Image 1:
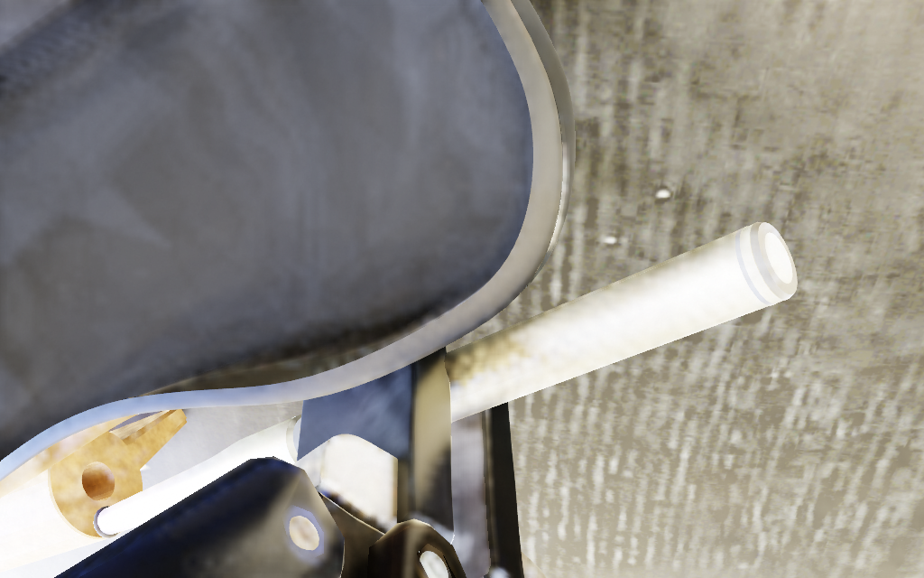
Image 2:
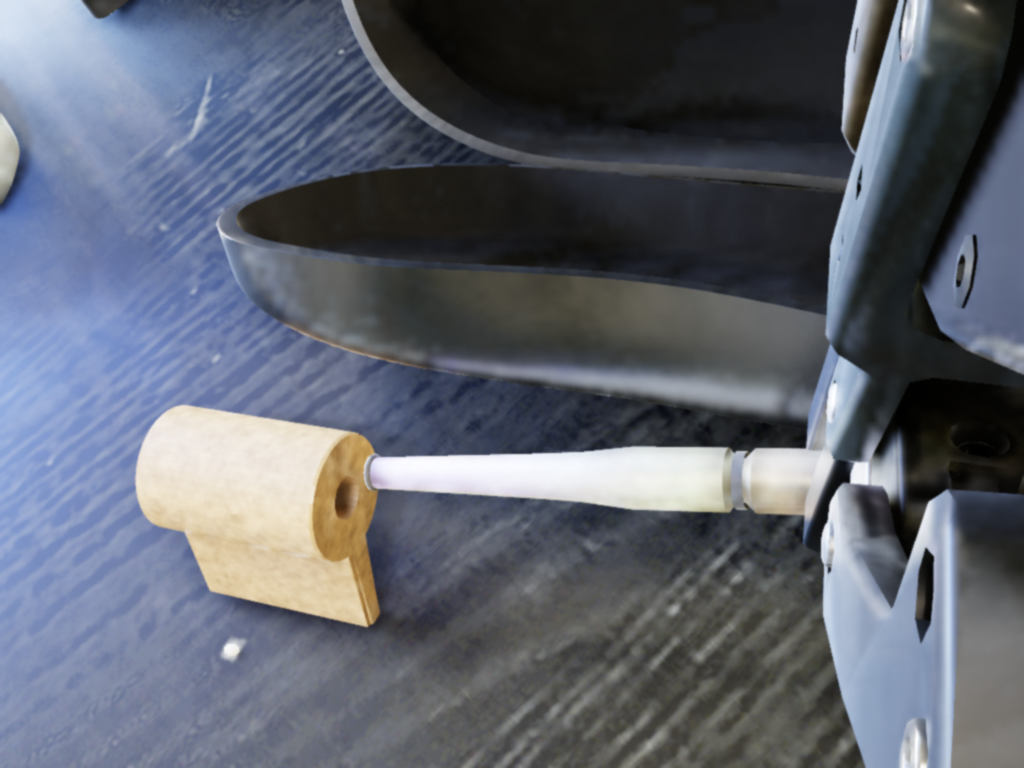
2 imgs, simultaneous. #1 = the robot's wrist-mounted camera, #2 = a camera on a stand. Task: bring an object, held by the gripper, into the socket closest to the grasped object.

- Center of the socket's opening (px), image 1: (98, 481)
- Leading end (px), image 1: (106, 522)
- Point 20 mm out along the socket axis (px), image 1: (166, 457)
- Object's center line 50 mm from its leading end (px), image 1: (274, 457)
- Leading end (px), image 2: (372, 472)
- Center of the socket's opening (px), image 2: (346, 497)
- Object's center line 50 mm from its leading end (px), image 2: (669, 479)
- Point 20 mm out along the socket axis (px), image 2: (449, 516)
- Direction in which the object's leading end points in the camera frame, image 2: [-0.93, 0.01, 0.37]
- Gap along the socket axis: 10 mm
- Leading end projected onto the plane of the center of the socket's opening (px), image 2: (319, 463)
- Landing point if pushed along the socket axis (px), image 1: (73, 533)

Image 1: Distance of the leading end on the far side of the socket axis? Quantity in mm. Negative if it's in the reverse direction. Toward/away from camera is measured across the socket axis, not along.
-9

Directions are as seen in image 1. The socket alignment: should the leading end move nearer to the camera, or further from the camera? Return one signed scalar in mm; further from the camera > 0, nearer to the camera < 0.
+9

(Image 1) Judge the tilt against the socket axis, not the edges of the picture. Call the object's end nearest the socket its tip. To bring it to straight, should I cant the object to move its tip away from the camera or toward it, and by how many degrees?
Tip toward the camera, 7°

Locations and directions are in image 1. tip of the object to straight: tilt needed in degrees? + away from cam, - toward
-7°

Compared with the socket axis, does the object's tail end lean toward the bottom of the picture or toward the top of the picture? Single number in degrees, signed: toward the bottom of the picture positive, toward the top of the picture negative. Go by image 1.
-2

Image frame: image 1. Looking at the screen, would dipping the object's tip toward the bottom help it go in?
No
